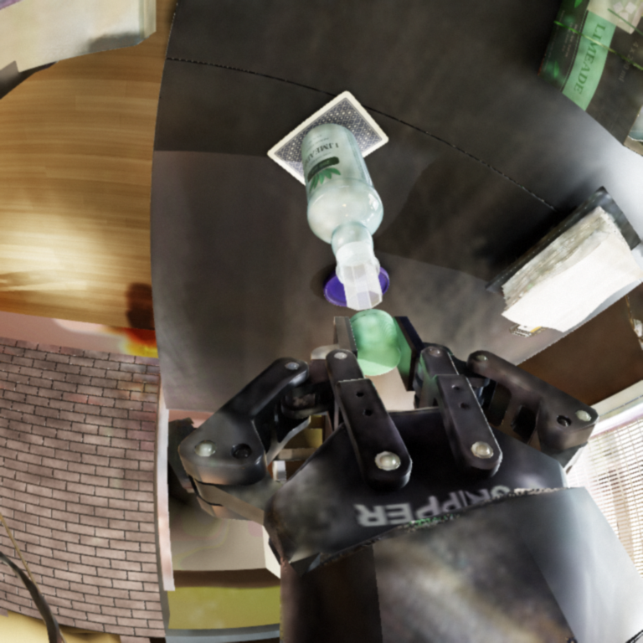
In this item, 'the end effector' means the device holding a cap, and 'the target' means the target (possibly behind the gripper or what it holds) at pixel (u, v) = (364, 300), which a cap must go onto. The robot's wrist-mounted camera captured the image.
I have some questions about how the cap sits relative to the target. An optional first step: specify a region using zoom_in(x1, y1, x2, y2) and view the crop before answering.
zoom_in(300, 270, 420, 390)
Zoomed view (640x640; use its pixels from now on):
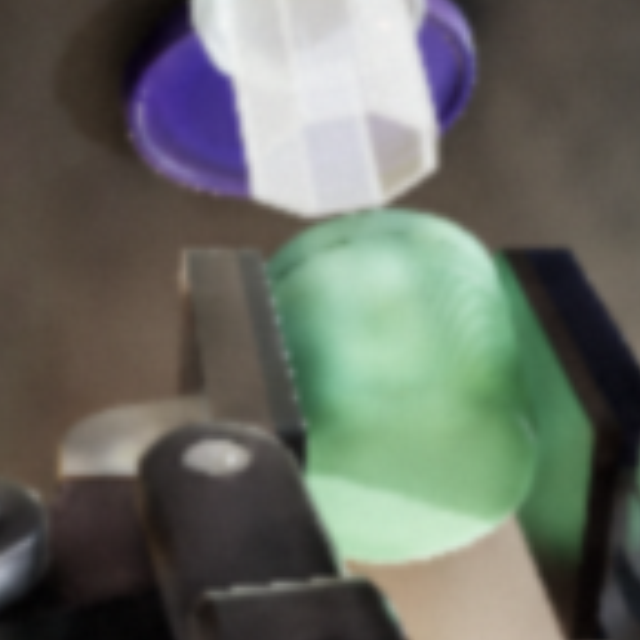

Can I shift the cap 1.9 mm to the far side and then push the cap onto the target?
Not yet. That move goes the wrong way. Tilt the cap's rear end 18° to the far side, pivoting on its leading end. Move the cap 1.9 mm to the near side. Then push it straight on.

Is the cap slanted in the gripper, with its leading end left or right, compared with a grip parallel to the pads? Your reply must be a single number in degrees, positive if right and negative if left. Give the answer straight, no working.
0
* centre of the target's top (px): [344, 162]
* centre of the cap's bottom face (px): [372, 304]
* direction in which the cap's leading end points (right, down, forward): [-0.03, -0.68, 0.73]
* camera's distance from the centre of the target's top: 17.8 cm
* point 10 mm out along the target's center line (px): [361, 248]
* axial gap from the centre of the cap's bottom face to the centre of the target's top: 15.4 mm
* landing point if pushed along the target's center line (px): [345, 172]
